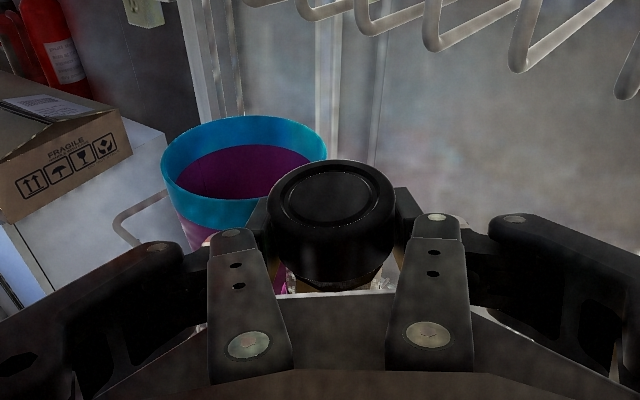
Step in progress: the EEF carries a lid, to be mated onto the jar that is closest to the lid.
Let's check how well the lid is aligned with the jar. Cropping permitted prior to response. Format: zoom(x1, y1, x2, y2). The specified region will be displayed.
zoom(220, 150, 430, 360)
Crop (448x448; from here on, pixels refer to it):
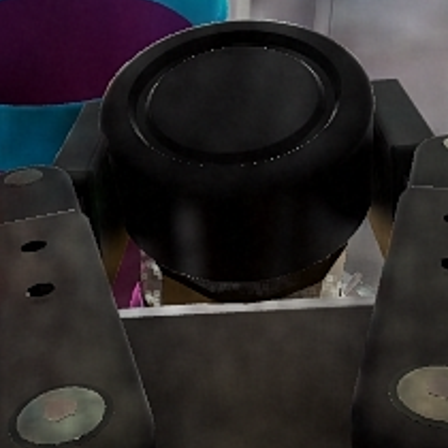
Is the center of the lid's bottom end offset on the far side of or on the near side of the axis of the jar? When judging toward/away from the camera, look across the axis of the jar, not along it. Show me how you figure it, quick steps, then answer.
Lower end at (244, 182), jar at (242, 219)
Gap along the axis ≈ 11.0 mm
Pushed straight on, it lands at (242, 227)
Its miss has a component of 8.5 px to the near side
Scale that way ≈ 3.99 px/mm
Offset = 8.5 / 3.99 = 2.1 mm
Answer: Near side
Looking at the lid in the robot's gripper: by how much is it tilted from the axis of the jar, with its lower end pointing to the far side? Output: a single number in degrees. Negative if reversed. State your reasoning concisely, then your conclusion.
Lower end at (244, 182)
10 mm back along its center line: (239, 139)
If it were straight, that would be at (247, 138)
The difference has a component of 1.5 px to the near side
At about 3.91 px/mm, that's 1.5 / 3.91 = 0.4 mm
Its top leans asin(0.4 / 10) = 2° that way, so its lower end points to the far side
Answer: 2
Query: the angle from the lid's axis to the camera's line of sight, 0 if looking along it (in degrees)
45 degrees
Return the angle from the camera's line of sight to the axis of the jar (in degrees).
45 degrees
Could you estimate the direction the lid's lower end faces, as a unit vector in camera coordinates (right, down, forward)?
[0.11, 0.77, 0.63]
